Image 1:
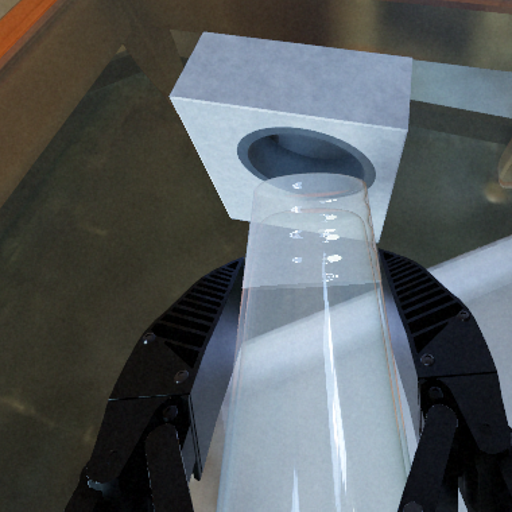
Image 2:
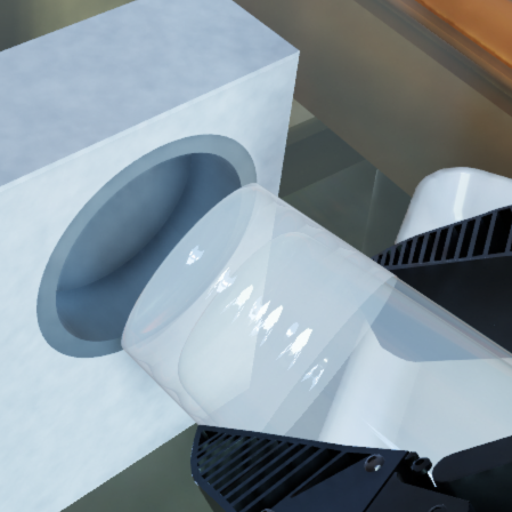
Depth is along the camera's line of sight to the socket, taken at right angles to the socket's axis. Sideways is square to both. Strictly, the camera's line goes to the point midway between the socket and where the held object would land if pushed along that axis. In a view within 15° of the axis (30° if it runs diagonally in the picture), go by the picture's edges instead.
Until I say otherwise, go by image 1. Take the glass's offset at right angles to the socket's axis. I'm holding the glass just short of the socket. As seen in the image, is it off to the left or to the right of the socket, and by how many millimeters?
To the right, 4.2 mm
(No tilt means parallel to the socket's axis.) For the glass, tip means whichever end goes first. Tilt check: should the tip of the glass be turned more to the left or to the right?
right
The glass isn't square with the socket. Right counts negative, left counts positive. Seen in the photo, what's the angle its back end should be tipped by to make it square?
14°
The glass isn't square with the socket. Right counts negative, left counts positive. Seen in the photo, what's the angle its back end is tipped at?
-14°
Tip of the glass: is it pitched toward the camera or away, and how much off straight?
Toward, 10°
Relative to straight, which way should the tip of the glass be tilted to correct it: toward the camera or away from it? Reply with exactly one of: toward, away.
away
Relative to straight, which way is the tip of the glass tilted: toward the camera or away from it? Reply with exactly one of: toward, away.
toward
